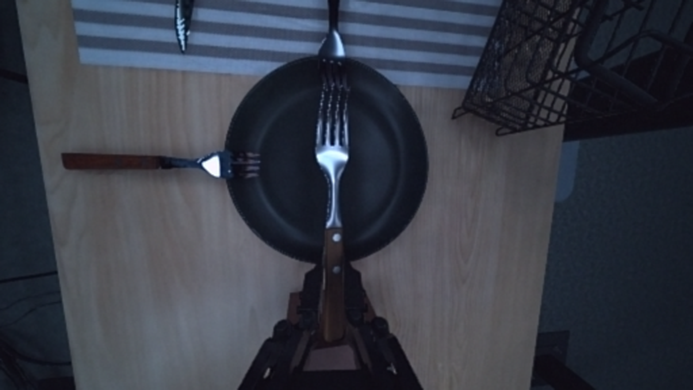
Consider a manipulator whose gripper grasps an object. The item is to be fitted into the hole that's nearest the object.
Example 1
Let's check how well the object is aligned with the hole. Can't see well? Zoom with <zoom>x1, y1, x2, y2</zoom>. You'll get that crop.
<zoom>280, 250, 420, 390</zoom>
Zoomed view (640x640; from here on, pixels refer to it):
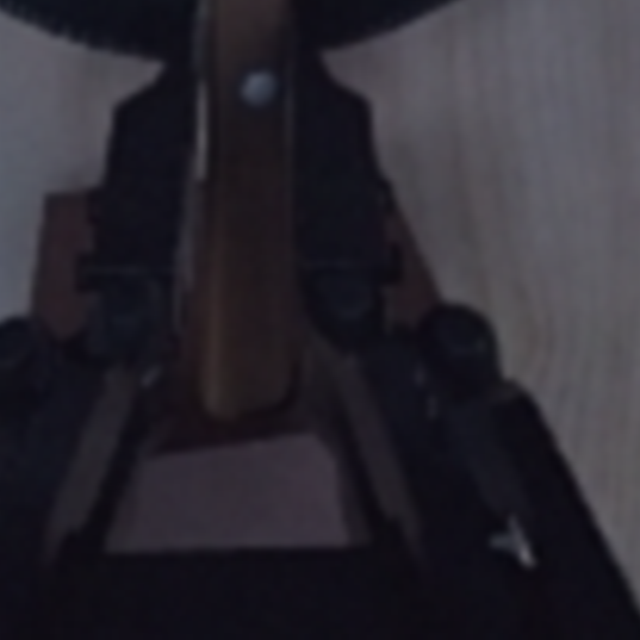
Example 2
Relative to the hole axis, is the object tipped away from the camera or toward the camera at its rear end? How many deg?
0°
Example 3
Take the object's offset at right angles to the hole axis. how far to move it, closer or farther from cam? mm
farther, 2.9 mm
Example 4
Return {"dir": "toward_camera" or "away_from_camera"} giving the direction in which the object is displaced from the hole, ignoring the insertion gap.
{"dir": "toward_camera"}
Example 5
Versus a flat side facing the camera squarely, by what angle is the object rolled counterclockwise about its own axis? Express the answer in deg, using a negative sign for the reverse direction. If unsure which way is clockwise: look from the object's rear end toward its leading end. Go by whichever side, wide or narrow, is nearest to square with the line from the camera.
13
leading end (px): [243, 392]
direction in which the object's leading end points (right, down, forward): [-0.01, 0.99, 0.12]
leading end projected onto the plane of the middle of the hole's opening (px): [243, 398]
